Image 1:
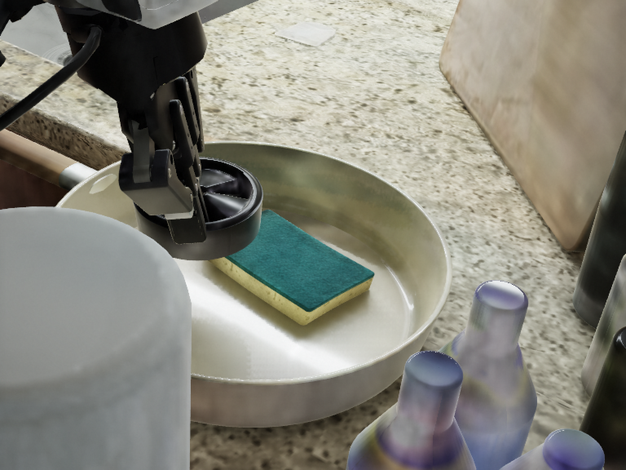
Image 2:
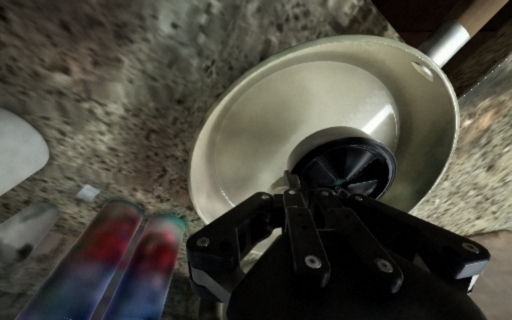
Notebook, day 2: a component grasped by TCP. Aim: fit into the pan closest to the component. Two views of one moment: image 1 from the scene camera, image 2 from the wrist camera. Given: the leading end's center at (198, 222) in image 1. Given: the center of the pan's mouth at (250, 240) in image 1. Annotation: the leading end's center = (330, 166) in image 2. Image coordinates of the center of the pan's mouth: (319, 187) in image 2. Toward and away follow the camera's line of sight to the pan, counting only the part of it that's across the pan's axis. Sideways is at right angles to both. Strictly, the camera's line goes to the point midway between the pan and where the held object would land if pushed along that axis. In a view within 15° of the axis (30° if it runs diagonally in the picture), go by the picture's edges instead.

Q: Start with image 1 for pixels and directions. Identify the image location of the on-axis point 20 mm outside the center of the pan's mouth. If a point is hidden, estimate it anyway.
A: (251, 217)
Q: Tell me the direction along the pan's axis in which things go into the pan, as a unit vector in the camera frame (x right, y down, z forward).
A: [-0.09, 0.82, 0.57]
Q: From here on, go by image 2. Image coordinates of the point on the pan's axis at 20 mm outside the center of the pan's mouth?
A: (325, 200)
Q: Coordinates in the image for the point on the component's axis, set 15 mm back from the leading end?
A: (337, 175)
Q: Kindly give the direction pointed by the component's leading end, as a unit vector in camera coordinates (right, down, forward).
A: [-0.05, -0.52, 0.85]
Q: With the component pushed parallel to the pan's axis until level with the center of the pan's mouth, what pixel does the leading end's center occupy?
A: (326, 160)
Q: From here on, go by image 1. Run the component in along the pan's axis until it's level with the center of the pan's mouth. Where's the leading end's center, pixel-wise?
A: (198, 235)
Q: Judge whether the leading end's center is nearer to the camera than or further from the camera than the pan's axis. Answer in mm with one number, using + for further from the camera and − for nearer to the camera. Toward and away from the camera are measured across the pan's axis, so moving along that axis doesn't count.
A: 4
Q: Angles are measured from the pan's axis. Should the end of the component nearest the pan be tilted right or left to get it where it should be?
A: left
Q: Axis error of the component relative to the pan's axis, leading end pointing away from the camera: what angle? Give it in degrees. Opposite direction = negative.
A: 1
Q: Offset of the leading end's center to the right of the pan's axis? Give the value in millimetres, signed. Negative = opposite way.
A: -36
